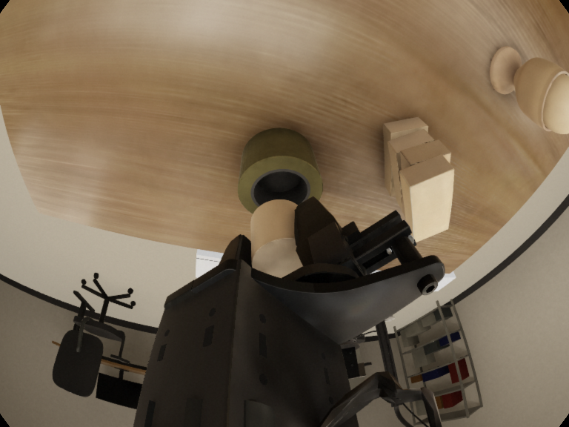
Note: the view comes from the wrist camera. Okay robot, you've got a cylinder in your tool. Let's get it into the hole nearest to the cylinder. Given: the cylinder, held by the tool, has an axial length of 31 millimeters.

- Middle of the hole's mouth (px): [280, 192]
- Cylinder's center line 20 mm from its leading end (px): [281, 246]
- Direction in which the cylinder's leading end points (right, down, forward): [-0.12, -0.57, 0.82]
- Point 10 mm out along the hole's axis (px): [281, 204]
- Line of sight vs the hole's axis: 42°
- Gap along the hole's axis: 23 mm
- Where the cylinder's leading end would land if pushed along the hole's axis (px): [275, 193]
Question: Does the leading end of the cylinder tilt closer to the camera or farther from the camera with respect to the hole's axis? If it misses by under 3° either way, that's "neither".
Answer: Farther
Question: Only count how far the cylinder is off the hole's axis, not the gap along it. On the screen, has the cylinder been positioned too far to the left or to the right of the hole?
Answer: It has been positioned too far to the left.
